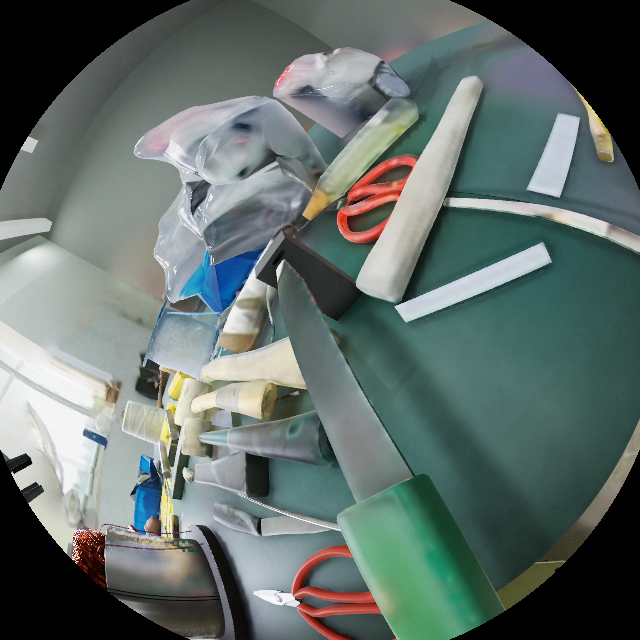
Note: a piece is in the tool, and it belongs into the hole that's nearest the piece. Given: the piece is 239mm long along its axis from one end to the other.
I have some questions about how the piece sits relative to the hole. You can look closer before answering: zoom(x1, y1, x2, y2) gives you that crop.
zoom(210, 220, 310, 320)
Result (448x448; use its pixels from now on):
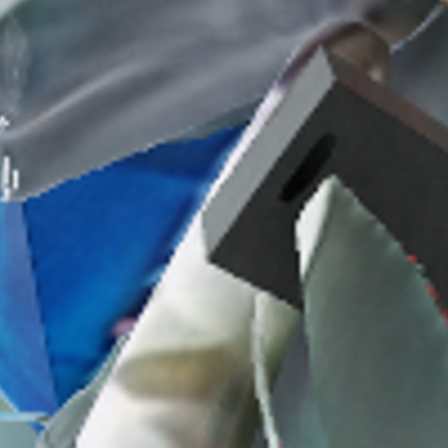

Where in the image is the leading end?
[317, 201]

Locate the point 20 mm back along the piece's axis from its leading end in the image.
[351, 269]

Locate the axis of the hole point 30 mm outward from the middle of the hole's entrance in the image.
[336, 270]

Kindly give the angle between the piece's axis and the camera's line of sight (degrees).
26

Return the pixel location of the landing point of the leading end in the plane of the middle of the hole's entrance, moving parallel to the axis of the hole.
[308, 169]

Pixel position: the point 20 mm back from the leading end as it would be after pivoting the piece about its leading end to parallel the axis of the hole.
[337, 274]
